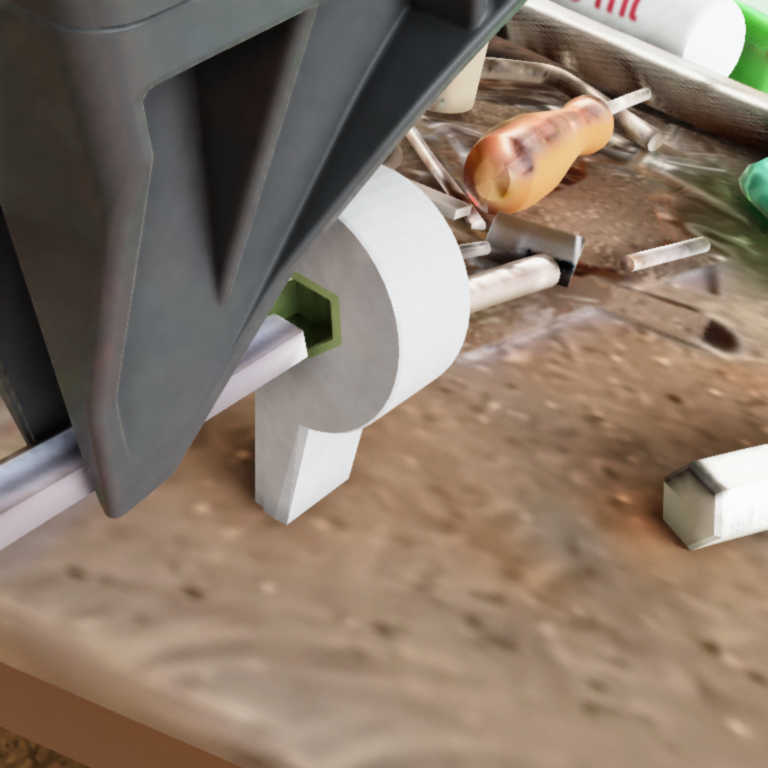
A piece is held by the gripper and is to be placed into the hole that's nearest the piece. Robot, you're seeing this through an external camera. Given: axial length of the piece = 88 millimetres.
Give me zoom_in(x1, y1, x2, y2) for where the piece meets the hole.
zoom_in(220, 230, 390, 400)
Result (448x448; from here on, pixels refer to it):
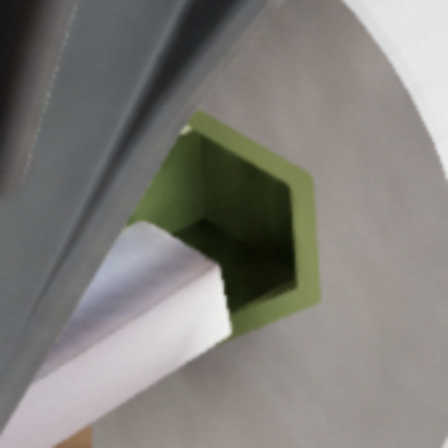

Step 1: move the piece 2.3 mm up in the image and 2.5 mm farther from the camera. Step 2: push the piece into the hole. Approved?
Not yet. That move goes the wrong way. Tilt the piece's tail end 2° up in the image, pivoting on its leading end. Move the piece 2.3 mm up in the image and 2.5 mm closer to the camera. Then push it straight in.

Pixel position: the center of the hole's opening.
(197, 227)

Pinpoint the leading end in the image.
(165, 283)

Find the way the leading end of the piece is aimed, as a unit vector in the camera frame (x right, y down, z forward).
[0.60, -0.44, 0.67]

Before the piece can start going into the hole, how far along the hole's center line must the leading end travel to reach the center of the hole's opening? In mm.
2.8 mm

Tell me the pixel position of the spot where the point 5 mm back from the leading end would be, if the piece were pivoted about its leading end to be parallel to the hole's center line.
(114, 309)

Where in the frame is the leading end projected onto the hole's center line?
(170, 241)

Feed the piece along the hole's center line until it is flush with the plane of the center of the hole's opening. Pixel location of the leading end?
(192, 269)
